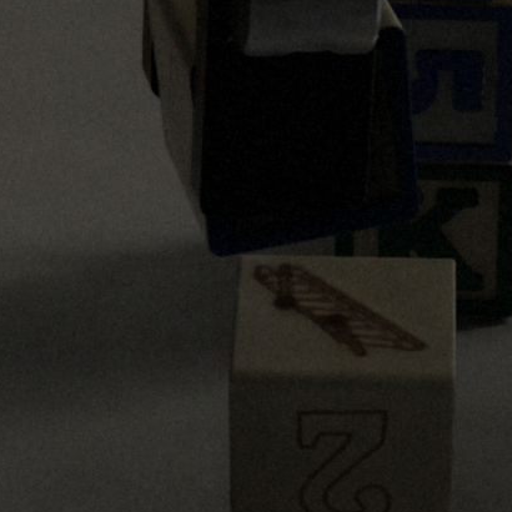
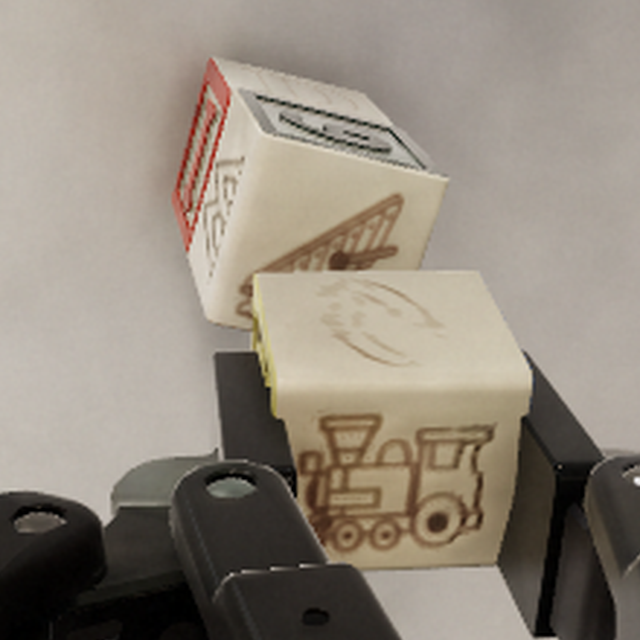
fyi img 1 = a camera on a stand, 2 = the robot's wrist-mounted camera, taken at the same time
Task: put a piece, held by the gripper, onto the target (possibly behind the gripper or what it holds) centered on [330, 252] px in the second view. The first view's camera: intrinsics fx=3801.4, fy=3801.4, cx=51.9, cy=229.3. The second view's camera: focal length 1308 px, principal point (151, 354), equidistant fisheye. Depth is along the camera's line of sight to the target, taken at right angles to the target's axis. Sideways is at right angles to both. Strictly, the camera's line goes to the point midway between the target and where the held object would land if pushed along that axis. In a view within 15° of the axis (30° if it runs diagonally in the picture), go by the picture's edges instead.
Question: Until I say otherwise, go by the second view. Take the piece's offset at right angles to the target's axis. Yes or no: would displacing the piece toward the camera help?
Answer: Yes

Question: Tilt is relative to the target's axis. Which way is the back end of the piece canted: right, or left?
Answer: It's canted left.

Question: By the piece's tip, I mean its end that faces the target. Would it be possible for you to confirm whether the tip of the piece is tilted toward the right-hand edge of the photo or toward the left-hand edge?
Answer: It is tilted toward the right-hand edge.

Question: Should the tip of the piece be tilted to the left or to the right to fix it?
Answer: The tip should be tilted to the left.

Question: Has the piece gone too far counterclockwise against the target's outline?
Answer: Yes

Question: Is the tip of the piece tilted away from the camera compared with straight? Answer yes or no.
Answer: no

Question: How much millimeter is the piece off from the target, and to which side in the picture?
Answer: 3.7 mm to the left

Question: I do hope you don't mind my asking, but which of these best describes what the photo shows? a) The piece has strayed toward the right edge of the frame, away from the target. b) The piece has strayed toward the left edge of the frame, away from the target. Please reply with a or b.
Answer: b

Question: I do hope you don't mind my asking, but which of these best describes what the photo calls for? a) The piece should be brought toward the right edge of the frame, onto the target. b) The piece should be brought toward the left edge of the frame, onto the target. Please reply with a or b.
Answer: a
